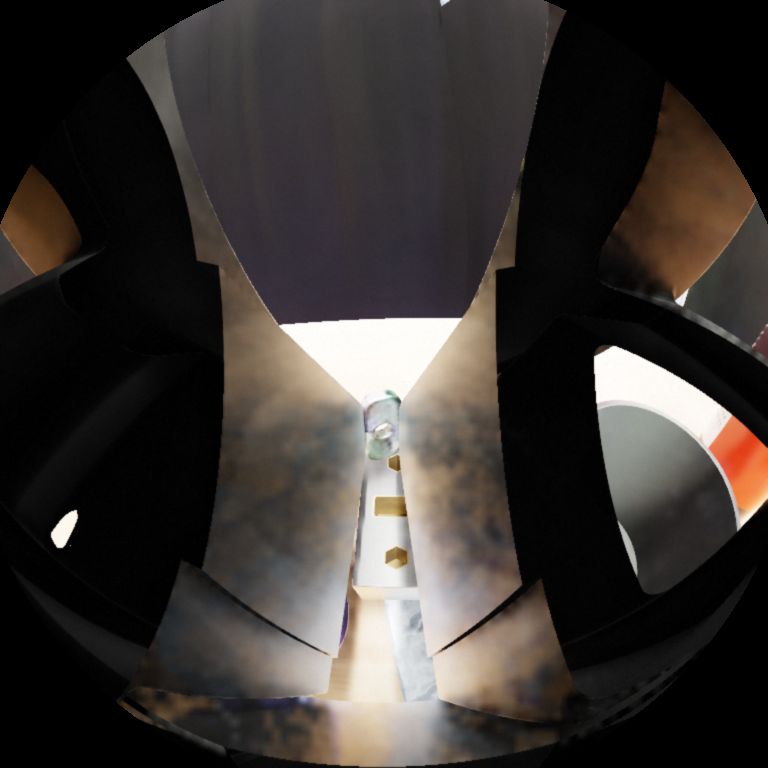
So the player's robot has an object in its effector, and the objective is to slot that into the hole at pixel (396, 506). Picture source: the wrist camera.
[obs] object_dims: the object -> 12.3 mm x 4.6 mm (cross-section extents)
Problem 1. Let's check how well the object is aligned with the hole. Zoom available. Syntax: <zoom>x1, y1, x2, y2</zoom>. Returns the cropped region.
<zoom>290, 380, 460, 550</zoom>
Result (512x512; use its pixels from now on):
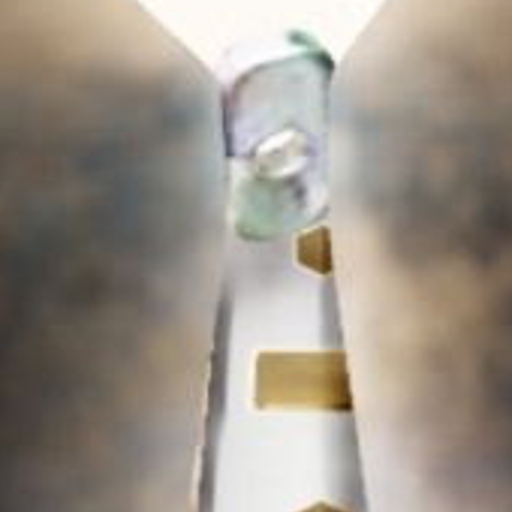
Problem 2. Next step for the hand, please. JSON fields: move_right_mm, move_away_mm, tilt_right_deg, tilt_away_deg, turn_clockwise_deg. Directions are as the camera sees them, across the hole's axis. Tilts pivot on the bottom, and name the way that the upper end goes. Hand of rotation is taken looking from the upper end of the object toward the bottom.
{"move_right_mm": 4.3, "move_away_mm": -15.2, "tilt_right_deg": -1, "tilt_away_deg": -8, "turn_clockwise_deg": 24}
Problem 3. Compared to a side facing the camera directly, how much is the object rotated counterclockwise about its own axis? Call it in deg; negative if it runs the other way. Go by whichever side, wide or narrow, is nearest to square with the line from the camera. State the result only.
+20
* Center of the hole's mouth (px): (322, 380)
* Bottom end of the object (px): (278, 225)
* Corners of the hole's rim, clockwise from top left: (256, 350), (388, 350), (390, 410), (252, 410)
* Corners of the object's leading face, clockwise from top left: (230, 224), (311, 201), (327, 226), (243, 250)
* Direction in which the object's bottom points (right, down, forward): [0.02, 0.86, 0.51]
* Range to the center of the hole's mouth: 10.4 cm
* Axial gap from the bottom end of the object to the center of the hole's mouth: 11.0 mm
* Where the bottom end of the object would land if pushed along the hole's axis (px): (282, 276)
